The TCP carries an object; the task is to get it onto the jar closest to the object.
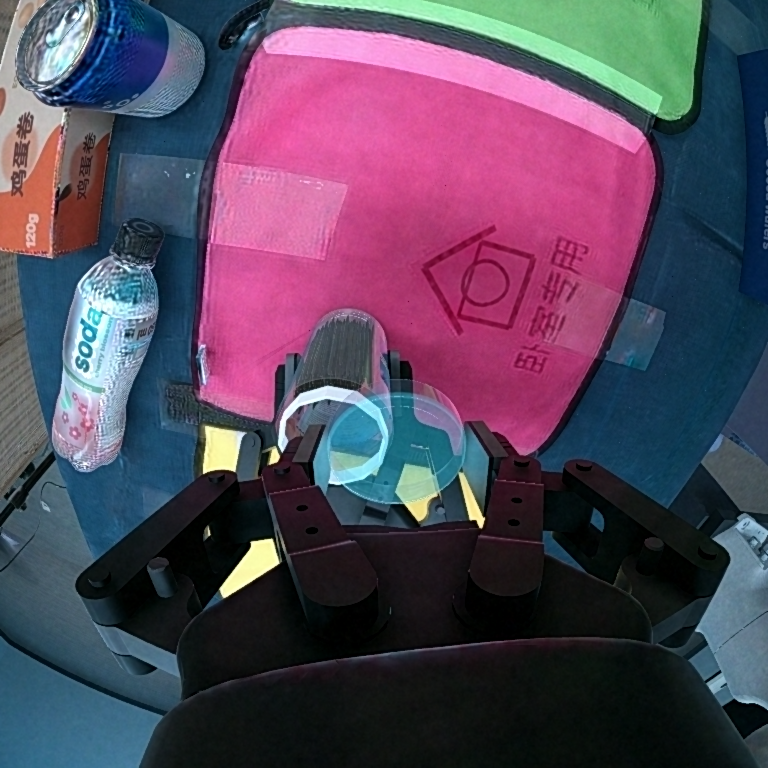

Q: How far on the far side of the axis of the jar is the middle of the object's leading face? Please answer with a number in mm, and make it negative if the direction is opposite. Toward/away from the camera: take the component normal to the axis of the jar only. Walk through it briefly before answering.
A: Leading end at [395, 437], jar at [332, 444]
Gap along the axis ≈ 5.7 mm
Pushed straight on, it lands at [395, 429]
Its miss has a component of 18.3 px closer to the camera
Scale that way ≈ 1.9 px/mm
Offset = 18.3 / 1.9 = 9.6 mm
Final answer: -9.6

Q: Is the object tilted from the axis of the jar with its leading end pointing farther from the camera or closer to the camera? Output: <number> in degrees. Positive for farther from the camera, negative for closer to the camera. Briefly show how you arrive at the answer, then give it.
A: If it were straight, the object would be seen about 36° from end-on
It's seen about 36° from end-on
Its back end leans 36 - 36 = 0°
Final answer: 0

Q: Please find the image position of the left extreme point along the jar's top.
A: [277, 440]

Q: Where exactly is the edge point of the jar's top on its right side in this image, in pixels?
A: [387, 447]

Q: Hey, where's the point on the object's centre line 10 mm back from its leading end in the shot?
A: [396, 452]

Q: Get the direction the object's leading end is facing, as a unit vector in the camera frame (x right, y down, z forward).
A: [-0.02, -0.48, 0.88]
